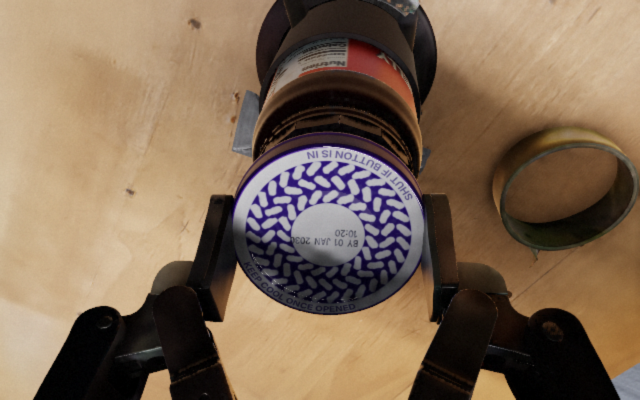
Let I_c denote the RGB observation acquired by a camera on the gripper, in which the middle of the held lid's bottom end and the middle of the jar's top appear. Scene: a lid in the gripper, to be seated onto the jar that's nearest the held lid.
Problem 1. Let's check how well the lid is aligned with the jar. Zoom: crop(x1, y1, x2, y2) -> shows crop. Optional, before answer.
crop(170, 30, 470, 330)
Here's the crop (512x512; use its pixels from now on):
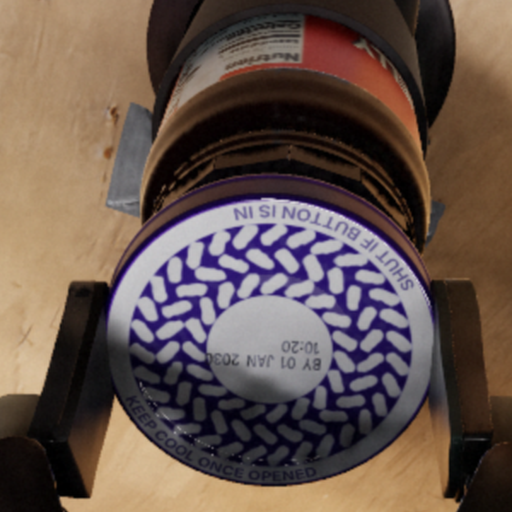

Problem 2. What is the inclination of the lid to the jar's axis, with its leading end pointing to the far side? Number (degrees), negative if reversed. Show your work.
If it were straight, the lid would be seen about 39° from end-on
It's seen about 29° from end-on
Its back end leans 39 - 29 = 10° to the near side, so its leading end points to the far side
So: 10
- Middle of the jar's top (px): (278, 280)
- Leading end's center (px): (270, 330)
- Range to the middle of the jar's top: 18.2 cm
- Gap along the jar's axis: 18.3 mm
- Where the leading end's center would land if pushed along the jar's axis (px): (275, 277)
